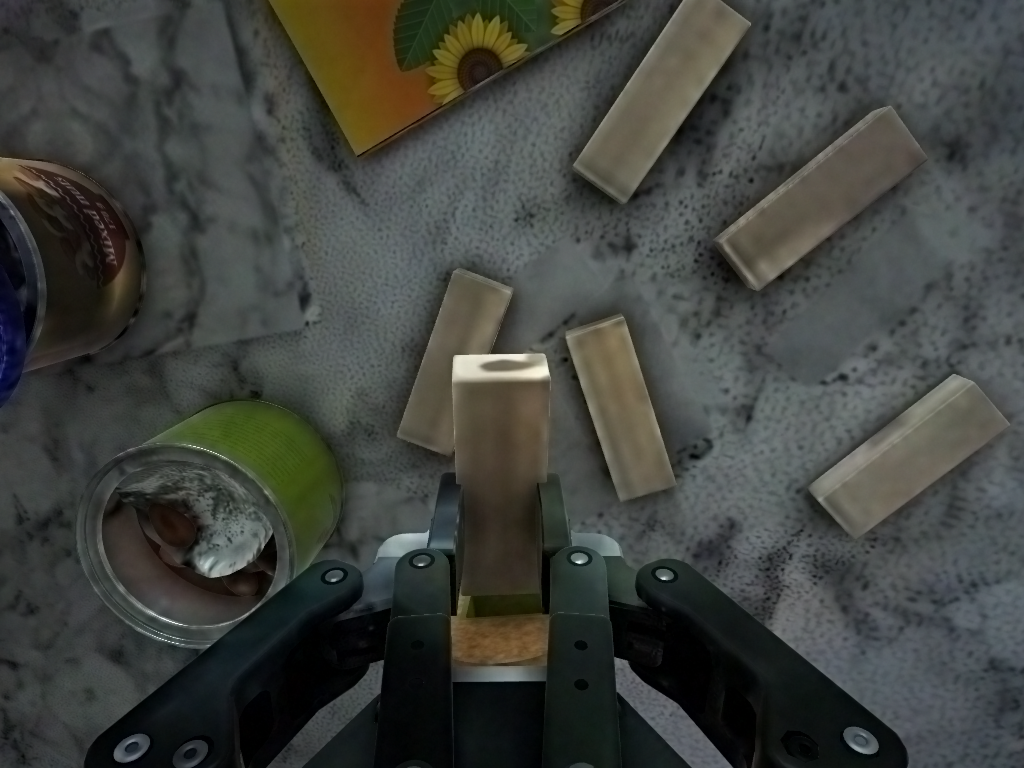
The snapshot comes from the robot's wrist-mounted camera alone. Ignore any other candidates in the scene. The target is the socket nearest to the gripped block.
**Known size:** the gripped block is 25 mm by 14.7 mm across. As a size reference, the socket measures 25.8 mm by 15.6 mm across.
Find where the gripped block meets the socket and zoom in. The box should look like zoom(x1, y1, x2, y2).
zoom(330, 290, 740, 700)
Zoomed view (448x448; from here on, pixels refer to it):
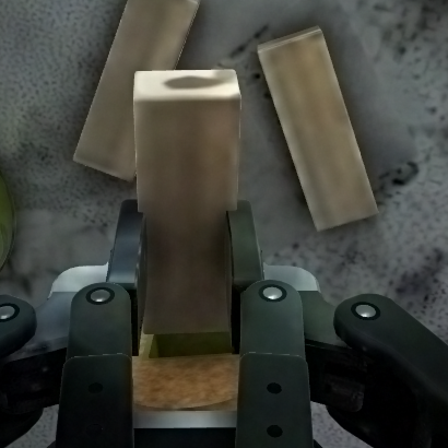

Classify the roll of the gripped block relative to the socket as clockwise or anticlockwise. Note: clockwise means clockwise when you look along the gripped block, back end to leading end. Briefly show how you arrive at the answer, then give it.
Across its leading end, its midline runs from (143, 316) to (230, 313)
Matched to the socket, that would run from (143, 312) to (230, 316)
So it's rolled about 6° anticlockwise
Answer: anticlockwise

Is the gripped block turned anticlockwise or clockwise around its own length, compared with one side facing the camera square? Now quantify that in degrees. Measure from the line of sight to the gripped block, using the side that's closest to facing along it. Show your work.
Across its leading end, its midline runs from (143, 316) to (230, 313)
Square to the camera, that would run from (143, 315) to (230, 314)
So it's rolled about 2° anticlockwise
Answer: anticlockwise, 2°

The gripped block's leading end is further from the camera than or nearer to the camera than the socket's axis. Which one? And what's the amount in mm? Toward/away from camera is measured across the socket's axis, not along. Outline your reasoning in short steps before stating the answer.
Leading end at (186, 314), socket at (193, 341)
Gap along the axis ≈ 14.7 mm
Pushed straight in, it lands at (193, 360)
Its miss has a component of 18.7 px nearer to the camera
Scale that way ≈ 1.85 px/mm
Offset = 18.7 / 1.85 = 10.1 mm
Answer: nearer, 10.1 mm

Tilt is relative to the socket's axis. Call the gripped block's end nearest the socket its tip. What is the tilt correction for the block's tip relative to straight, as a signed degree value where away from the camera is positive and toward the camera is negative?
-16°

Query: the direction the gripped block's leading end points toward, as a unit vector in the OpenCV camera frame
[-0.01, 0.87, 0.49]

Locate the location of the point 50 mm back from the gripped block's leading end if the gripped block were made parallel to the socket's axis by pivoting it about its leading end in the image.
(164, 149)
